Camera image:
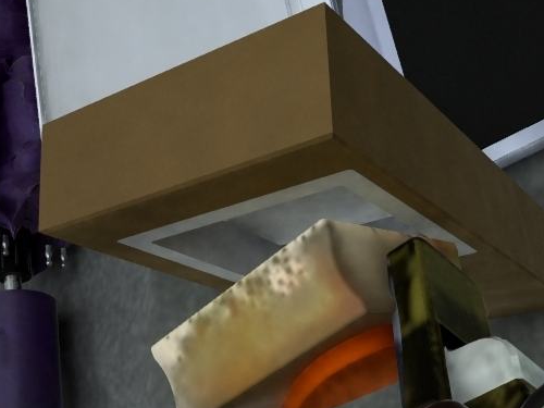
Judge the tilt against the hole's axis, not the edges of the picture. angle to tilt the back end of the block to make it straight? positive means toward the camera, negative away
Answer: -4°
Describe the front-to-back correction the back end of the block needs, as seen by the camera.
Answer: Leaning away from the camera
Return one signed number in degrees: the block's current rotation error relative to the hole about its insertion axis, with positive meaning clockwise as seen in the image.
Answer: -6
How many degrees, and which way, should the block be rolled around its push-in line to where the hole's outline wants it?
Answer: 6° clockwise.
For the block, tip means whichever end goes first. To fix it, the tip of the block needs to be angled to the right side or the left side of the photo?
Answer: It needs to be angled to the right side.
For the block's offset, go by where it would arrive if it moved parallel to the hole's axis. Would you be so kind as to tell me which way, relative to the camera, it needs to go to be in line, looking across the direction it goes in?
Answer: Away from the camera
